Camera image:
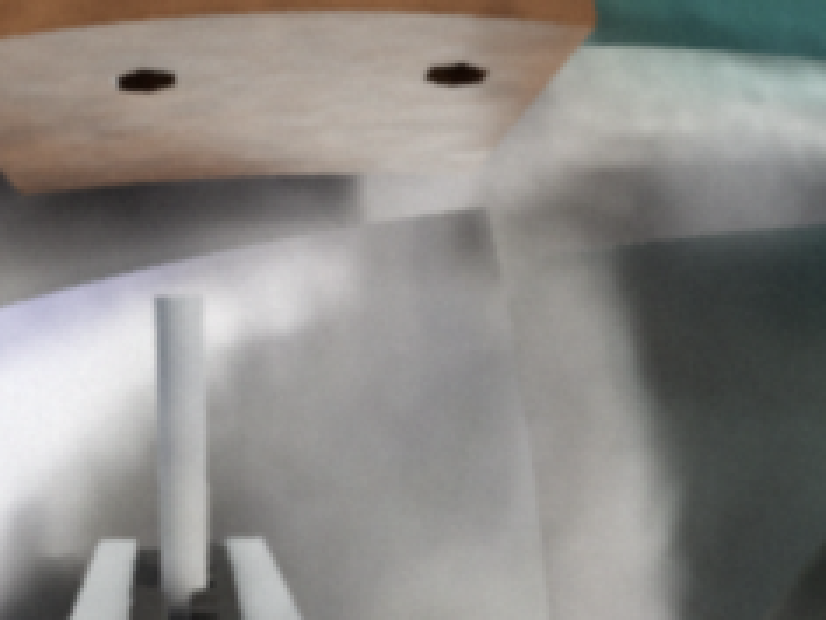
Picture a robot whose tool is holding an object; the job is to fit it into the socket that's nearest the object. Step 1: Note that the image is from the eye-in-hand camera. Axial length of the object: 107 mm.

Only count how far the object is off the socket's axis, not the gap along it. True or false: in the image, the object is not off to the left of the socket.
True
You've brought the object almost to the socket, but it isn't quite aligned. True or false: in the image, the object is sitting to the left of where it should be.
False
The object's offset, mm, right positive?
2 mm
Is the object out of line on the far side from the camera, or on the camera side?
On the far side from the camera, 2 mm.
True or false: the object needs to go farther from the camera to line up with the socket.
False
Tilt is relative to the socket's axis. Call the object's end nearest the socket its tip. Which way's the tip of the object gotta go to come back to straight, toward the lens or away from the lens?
Away
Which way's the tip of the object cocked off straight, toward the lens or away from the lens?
Toward
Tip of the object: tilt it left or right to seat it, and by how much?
Left by 2°
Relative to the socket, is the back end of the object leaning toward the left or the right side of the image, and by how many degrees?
Toward the left side, 2 degrees
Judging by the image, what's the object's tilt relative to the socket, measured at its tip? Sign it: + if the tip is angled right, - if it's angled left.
2°
